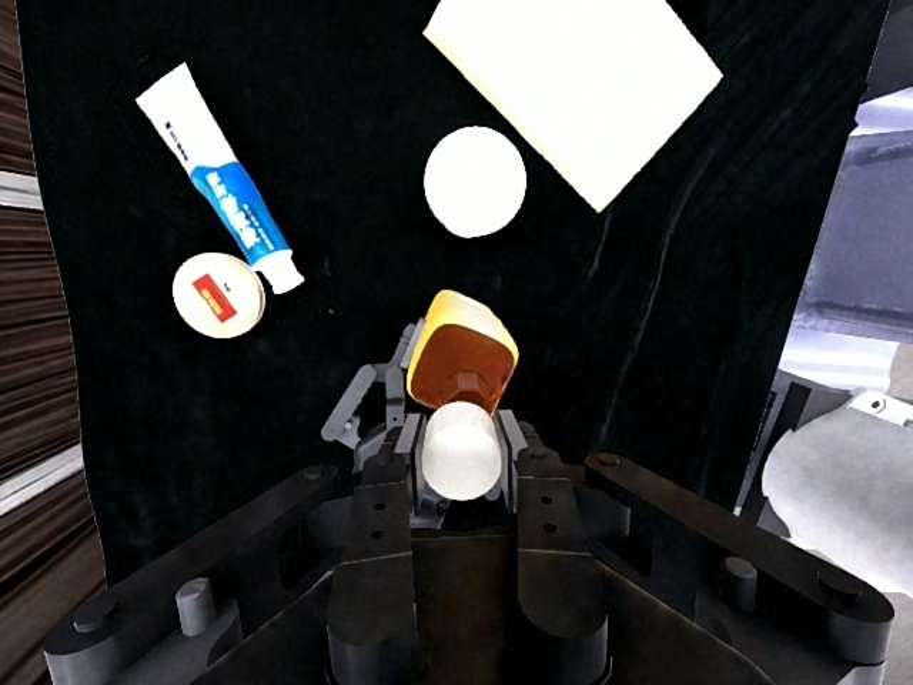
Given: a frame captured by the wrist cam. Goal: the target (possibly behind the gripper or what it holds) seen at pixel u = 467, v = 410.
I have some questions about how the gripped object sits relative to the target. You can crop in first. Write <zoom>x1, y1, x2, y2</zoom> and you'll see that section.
<zoom>410, 350, 560, 500</zoom>
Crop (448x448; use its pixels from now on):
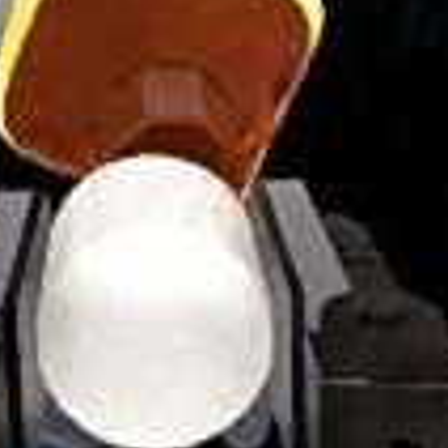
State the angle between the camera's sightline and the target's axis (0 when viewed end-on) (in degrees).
24
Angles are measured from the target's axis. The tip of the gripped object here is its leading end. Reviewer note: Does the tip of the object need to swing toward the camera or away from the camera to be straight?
The tip needs to swing 4° toward the camera.
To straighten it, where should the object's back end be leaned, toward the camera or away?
It should be leaned away from the camera.
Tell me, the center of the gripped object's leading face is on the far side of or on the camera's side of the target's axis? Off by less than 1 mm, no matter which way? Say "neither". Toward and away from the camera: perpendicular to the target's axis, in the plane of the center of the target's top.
far side
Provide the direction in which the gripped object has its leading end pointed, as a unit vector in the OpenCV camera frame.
[-0.01, -0.17, 0.99]
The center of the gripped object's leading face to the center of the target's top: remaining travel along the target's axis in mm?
14.8 mm
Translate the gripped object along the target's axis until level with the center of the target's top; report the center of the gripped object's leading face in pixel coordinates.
(148, 208)
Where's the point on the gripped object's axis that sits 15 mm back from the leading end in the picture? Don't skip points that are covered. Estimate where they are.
(153, 303)
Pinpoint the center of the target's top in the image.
(172, 183)
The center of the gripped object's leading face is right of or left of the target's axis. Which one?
left
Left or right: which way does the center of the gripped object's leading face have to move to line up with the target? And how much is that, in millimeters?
4.1 mm right
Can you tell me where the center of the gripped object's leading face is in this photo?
(151, 255)
